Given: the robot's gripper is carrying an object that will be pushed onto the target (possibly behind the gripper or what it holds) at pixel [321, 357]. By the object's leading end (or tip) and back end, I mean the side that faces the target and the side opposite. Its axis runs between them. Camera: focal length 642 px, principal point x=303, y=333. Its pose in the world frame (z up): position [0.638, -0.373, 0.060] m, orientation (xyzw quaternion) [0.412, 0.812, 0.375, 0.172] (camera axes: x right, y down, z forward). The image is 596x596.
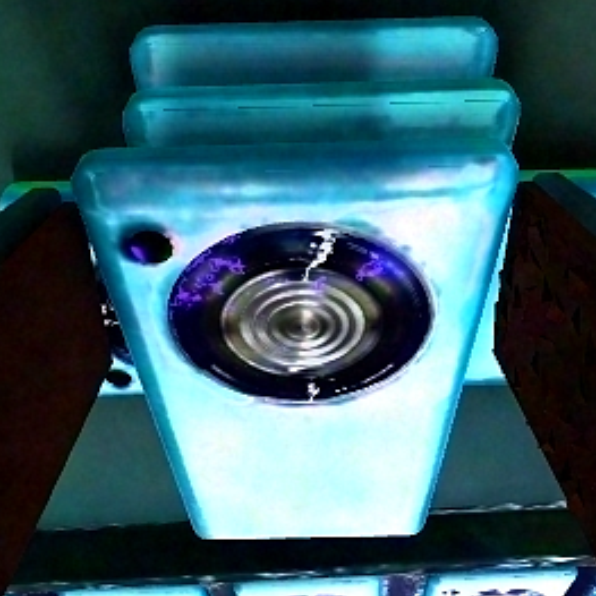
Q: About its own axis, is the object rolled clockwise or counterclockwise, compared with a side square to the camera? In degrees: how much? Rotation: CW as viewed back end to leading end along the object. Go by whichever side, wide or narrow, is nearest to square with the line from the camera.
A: 1° counterclockwise

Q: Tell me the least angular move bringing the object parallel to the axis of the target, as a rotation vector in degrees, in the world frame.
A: [-1, -1, 0]

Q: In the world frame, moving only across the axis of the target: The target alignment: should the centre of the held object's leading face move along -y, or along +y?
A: +y

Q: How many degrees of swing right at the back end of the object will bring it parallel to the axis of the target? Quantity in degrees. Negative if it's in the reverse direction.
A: 1

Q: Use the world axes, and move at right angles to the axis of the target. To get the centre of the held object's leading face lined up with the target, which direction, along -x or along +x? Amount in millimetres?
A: 2.1 mm -x

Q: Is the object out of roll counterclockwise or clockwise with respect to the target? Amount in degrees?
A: 0°

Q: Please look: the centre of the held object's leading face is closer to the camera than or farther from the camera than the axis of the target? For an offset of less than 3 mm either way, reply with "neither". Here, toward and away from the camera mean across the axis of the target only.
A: neither

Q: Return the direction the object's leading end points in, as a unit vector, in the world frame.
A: [-0.01, 0.01, -1.00]

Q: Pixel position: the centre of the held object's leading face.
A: x=303, y=389

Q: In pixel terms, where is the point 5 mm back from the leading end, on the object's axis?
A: x=303, y=411

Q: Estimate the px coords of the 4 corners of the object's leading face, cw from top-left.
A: x=71, y=144, x=517, y=132, x=420, y=512, x=197, y=517

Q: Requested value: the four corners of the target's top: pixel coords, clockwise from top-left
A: x=122, y=119, x=522, y=107, x=424, y=482, x=215, y=489

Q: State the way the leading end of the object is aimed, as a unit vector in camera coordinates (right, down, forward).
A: [-0.01, -0.75, 0.66]

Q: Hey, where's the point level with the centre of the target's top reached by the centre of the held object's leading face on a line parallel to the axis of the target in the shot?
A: x=302, y=358
